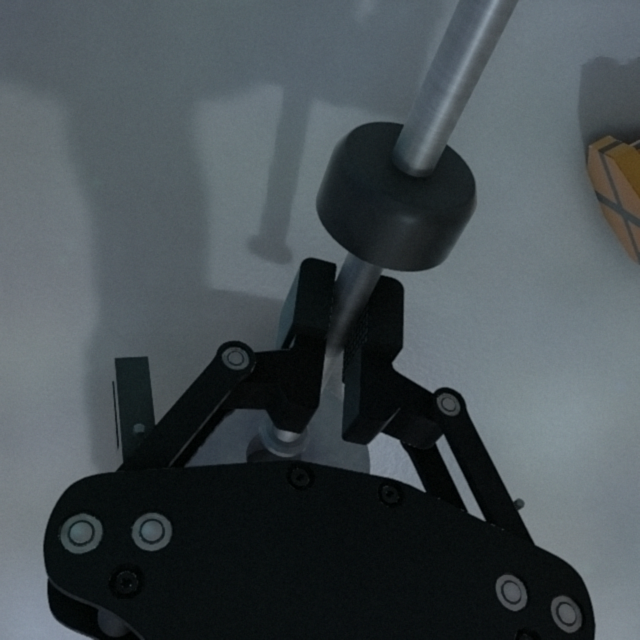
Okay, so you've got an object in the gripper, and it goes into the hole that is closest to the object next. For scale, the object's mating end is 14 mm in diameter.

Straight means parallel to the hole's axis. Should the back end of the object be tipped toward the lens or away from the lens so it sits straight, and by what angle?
Toward the lens, 9°
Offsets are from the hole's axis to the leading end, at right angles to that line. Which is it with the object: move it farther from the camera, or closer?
Move it closer to the camera, 1 mm.
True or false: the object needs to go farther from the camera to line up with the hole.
False
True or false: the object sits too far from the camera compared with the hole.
True
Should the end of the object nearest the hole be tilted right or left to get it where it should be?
right
